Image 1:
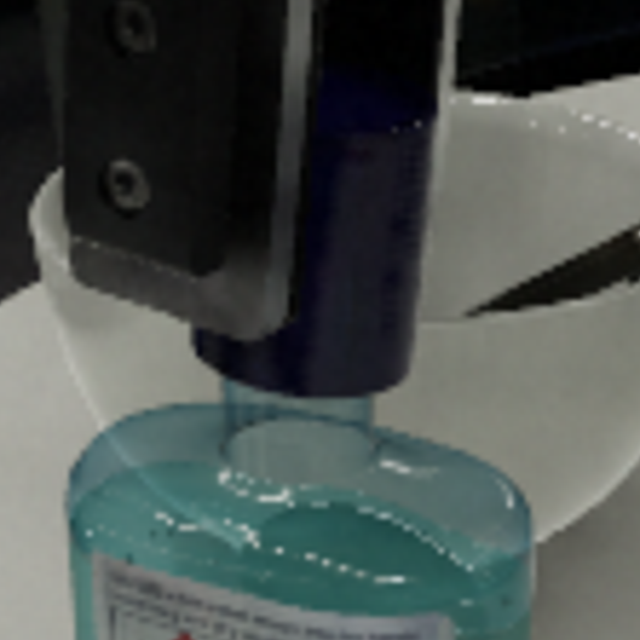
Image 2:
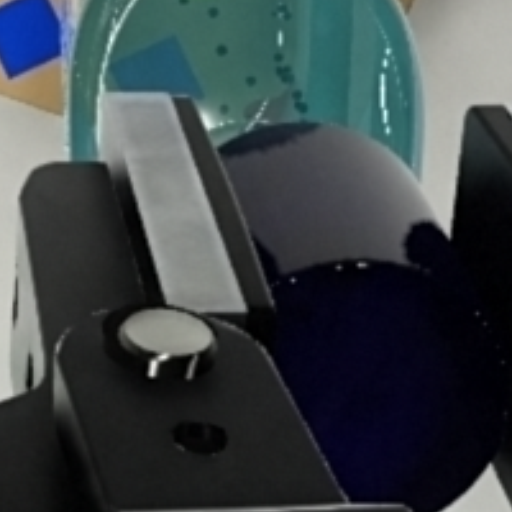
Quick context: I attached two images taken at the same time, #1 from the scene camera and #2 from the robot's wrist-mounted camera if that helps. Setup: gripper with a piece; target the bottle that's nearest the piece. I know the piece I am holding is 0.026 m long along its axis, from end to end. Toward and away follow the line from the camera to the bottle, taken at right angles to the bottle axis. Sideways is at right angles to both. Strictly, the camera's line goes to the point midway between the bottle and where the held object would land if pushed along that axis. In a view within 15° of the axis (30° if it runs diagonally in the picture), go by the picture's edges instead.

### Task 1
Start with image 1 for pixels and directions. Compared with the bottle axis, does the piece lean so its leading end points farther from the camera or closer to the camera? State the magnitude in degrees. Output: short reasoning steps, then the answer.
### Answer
If it were straight, the piece would be seen about 67° from end-on
It's seen about 66° from end-on
Its back end leans 67 - 66 = 1° closer to the camera, so its leading end points farther from the camera
Answer: 1° farther

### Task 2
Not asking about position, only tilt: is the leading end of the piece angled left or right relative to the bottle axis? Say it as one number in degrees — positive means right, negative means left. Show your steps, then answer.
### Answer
Leading end at (303, 351)
20 mm back along its center line: (316, 156)
If it were straight, that would be at (291, 154)
The difference has a component of 24.1 px right
At about 10.42 px/mm, that's 24.1 / 10.42 = 2.3 mm
Its back end leans asin(2.3 / 20) = 7° that way, so its leading end points left
Answer: -7

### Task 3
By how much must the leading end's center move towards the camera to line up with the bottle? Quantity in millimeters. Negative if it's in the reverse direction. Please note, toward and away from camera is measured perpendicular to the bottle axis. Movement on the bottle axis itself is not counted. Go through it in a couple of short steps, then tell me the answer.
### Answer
Image 1: leading end at (303, 351), bottle at (301, 448)
Image 2: leading end at (292, 247), bottle at (257, 215)
Let g be the gap along the axis, d the offset away from image 1's camera, and s the offset to the right in image 1
s ≈ 0.5 mm
In image 1 it looks 9.4 mm out along the axis: 0.9 g + 0.43 d = 9.4
In image 2 it looks 2.0 mm across the axis (right is positive): 0.97 d + 0.22 s = 2.0
Solving: g = 9.5 mm, d = 1.9 mm
Answer: +1.9
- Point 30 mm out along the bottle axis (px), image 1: (286, 155)
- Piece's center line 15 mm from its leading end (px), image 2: (323, 333)
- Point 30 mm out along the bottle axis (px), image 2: (295, 348)
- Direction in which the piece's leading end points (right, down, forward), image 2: [0.04, -0.42, 0.91]
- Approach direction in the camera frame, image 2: [0.09, -0.32, 0.94]
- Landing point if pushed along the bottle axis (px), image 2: (280, 210)
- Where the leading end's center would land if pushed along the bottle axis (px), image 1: (306, 439)
